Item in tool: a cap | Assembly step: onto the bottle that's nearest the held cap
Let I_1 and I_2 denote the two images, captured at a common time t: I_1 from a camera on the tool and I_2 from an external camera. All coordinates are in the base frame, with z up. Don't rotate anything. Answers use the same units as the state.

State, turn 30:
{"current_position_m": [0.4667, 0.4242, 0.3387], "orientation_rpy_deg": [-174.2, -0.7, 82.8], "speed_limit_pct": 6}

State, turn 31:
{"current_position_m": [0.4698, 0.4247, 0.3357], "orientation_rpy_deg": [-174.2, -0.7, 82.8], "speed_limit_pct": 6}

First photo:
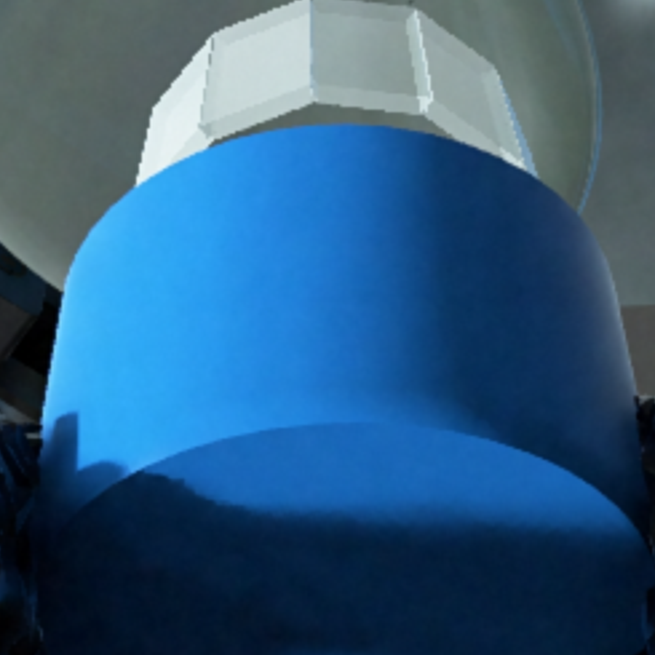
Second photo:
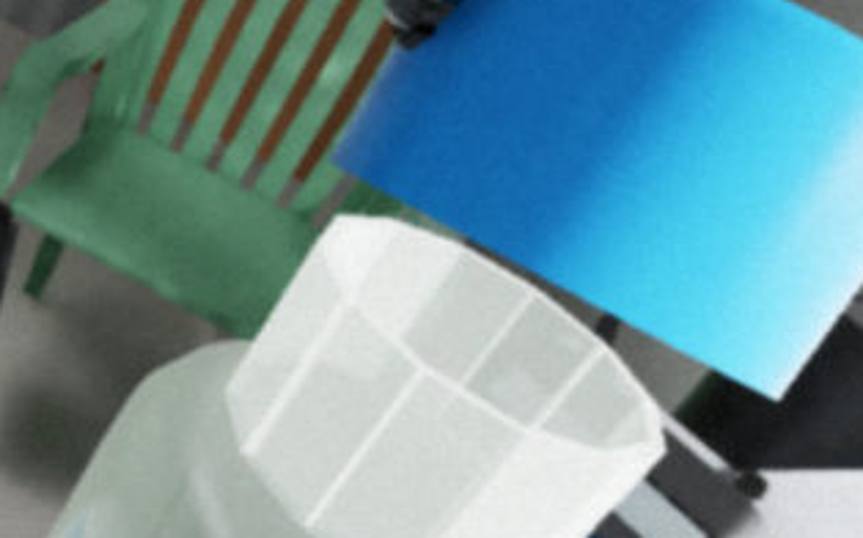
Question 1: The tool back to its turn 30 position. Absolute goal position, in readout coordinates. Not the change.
[0.4667, 0.4242, 0.3387]
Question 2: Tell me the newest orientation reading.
[-174.2, -0.7, 82.8]
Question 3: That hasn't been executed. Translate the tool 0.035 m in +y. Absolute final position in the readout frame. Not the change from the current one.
[0.4698, 0.4597, 0.3357]
